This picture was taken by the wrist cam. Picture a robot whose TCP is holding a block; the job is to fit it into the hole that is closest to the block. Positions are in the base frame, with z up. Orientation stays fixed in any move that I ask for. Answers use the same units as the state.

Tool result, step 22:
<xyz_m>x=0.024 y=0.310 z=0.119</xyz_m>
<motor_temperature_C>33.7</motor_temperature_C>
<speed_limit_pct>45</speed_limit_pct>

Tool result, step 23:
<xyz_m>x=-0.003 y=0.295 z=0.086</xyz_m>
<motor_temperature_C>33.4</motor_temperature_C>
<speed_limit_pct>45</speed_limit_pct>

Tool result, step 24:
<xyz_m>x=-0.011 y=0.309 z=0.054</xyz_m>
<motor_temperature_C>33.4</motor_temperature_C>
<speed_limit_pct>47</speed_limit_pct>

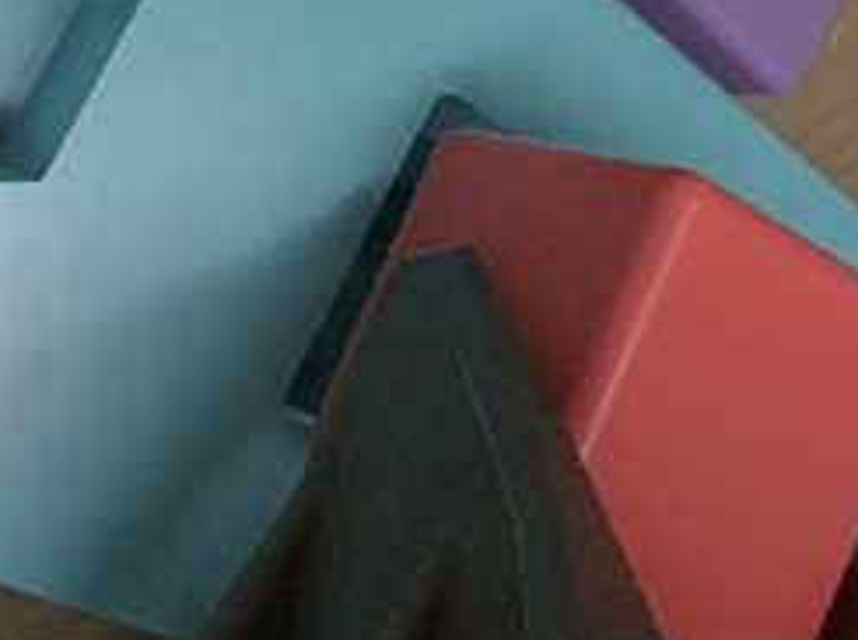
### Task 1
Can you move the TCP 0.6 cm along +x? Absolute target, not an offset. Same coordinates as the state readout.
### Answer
x=-0.005 y=0.309 z=0.054
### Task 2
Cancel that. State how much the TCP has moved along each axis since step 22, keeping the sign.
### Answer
x=-0.035 y=-0.001 z=-0.065
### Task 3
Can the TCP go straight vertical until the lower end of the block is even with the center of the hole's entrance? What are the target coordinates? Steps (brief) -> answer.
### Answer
Now at x=-0.011 y=0.309 z=0.054
Move by x=0.000 y=0.000 z=-0.004
x: -0.011 + 0.000 = -0.011
y: 0.309 + 0.000 = 0.309
z: 0.054 - 0.004 = 0.050
=> x=-0.011 y=0.309 z=0.050
